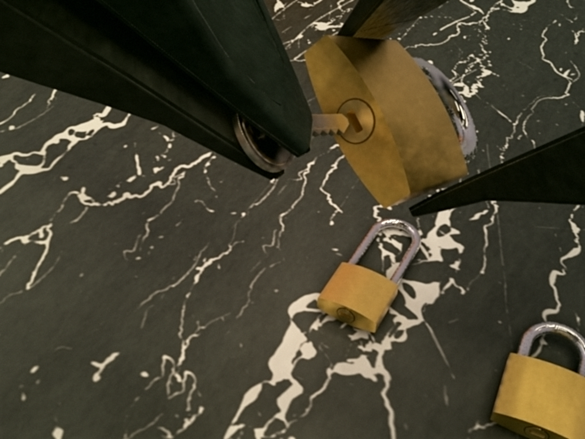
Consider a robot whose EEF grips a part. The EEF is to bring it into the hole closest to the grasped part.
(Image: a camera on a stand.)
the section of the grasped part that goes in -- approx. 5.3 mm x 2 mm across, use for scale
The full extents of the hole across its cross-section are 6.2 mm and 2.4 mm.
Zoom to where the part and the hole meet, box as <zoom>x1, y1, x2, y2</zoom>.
<zoom>280, 70, 380, 170</zoom>
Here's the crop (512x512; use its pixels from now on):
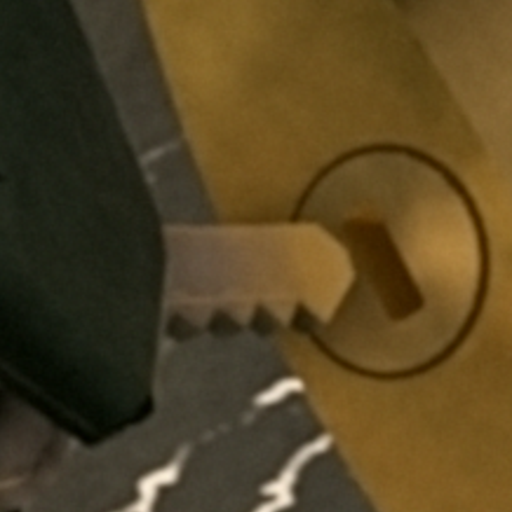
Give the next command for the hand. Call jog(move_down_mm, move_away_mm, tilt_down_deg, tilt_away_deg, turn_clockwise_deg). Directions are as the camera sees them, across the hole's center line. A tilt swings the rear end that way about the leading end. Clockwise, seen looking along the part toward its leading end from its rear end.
jog(0.1, -0.6, 3, 0, -7)
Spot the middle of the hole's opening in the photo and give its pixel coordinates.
[383, 262]
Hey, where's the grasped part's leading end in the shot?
[336, 266]
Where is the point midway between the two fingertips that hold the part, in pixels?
[71, 267]
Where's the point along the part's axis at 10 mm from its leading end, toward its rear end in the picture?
[224, 272]
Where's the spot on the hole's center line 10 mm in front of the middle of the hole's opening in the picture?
[276, 277]
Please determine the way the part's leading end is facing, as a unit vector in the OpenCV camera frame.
[0.60, -0.15, 0.79]
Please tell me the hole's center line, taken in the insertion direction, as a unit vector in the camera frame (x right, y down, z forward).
[0.59, -0.19, 0.79]
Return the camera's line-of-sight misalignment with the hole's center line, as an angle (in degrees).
31 degrees
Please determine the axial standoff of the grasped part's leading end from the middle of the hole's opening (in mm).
3.6 mm
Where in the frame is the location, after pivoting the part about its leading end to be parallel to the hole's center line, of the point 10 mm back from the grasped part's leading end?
[226, 281]
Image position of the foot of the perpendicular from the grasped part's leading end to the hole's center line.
[346, 267]
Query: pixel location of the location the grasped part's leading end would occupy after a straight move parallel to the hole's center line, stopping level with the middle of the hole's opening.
[373, 261]
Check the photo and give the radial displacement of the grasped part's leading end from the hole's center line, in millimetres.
0.6 mm
